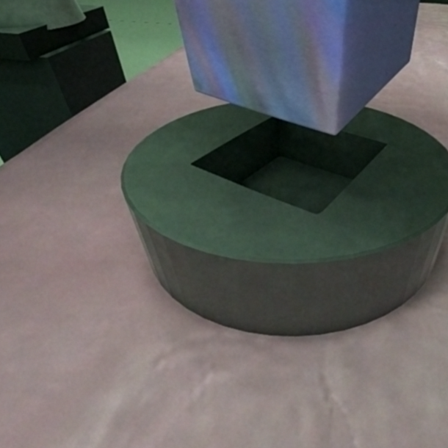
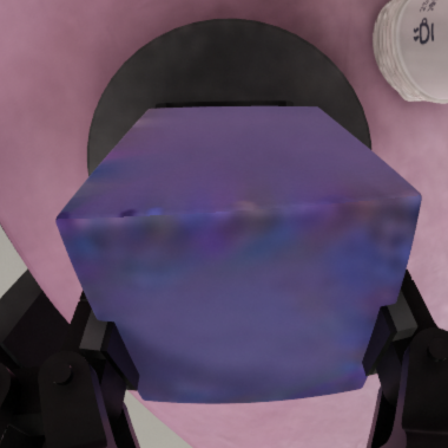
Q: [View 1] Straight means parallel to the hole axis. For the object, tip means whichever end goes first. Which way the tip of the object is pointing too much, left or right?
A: It points too much to the right.
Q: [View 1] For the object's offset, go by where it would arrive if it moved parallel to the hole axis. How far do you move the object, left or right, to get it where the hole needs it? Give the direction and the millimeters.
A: 5.8 mm left
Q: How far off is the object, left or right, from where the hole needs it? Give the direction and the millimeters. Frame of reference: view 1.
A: 5.8 mm right
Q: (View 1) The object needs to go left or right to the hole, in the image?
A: Left
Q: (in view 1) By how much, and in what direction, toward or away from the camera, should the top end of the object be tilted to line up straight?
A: 6° away from the camera
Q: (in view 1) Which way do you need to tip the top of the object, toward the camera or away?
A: away
